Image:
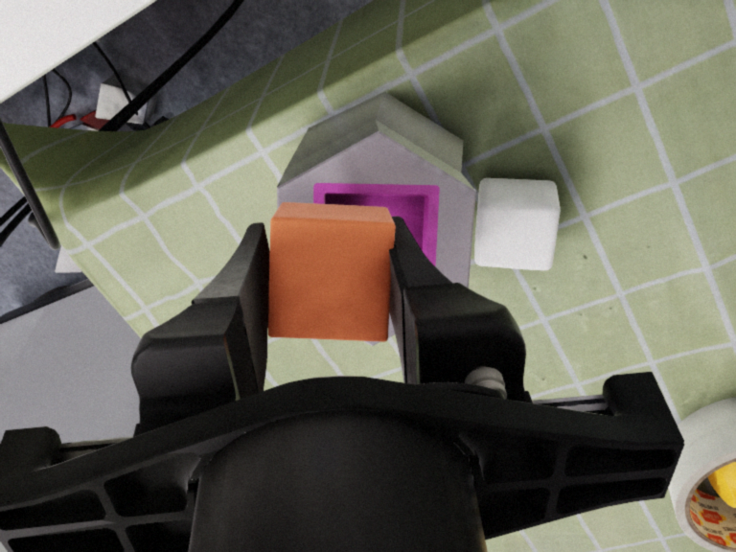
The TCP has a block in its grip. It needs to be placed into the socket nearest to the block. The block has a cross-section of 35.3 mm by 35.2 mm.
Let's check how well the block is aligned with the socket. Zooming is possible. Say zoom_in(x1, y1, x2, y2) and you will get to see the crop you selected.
zoom_in(170, 80, 480, 390)
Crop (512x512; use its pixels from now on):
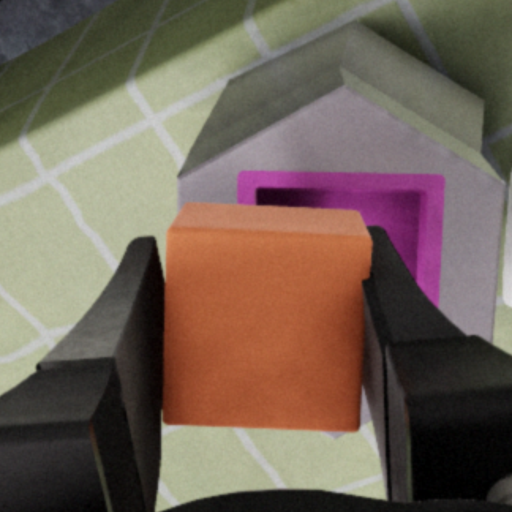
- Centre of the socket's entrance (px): (339, 272)
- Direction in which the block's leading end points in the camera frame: [-0.04, -0.23, 0.97]
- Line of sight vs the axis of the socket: 17 degrees

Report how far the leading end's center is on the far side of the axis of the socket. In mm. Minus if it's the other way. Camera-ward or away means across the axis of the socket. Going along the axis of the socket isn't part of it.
-2

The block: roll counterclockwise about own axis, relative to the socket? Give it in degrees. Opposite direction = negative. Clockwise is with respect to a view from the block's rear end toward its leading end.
-2

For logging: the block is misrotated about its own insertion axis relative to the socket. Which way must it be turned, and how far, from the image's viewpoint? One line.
counterclockwise 2 degrees

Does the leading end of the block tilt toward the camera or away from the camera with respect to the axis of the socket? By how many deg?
Away, 6 degrees
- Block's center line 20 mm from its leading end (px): (267, 313)
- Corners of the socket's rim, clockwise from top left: (254, 187), (429, 190), (419, 353), (253, 350)
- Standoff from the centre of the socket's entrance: 19 mm
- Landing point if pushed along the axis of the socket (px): (271, 264)
